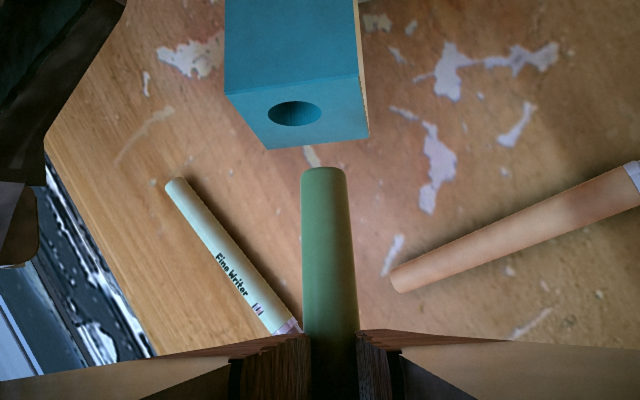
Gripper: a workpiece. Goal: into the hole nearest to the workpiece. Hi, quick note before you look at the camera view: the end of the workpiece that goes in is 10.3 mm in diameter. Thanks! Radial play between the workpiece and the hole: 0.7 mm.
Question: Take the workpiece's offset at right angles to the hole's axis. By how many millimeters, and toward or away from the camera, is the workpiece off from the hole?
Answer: 2.1 mm toward the camera.

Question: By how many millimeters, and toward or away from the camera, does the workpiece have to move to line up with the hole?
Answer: 2.1 mm away from the camera.

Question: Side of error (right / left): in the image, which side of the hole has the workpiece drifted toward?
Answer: Right

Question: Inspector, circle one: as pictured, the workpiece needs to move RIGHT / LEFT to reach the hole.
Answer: Left

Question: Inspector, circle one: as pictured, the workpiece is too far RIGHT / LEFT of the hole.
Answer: Right
